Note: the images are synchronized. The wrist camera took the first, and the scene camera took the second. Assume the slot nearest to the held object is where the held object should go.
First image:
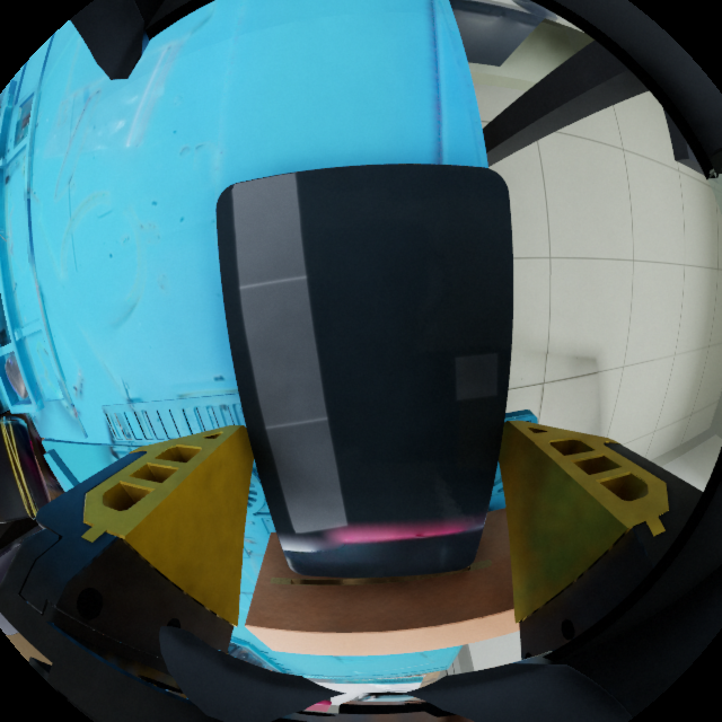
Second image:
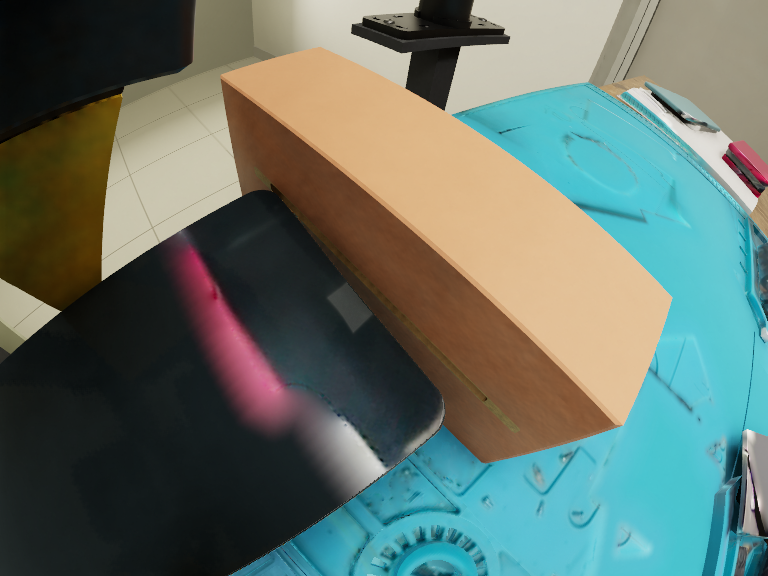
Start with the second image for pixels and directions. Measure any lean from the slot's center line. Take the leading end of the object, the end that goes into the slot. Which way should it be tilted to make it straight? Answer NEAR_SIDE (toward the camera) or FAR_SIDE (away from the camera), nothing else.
FAR_SIDE

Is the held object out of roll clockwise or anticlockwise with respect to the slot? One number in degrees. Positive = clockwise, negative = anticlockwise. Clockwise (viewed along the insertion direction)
1

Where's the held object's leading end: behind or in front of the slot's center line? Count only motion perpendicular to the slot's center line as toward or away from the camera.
behind

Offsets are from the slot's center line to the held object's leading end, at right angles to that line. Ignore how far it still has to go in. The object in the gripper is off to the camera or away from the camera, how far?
Away from the camera, 1.0 mm.
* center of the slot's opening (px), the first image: (379, 580)
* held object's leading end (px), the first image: (381, 576)
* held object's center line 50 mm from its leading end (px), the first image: (378, 496)
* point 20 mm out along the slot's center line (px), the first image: (374, 557)
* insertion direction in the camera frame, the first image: [0.14, 0.93, 0.34]
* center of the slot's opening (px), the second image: (360, 275)
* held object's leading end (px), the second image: (346, 279)
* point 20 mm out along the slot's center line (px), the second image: (292, 322)
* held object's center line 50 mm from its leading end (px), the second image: (168, 393)
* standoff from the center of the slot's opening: 3.0 mm
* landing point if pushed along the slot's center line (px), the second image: (356, 272)
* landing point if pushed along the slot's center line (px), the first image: (382, 579)

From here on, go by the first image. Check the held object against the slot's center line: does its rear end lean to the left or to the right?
right
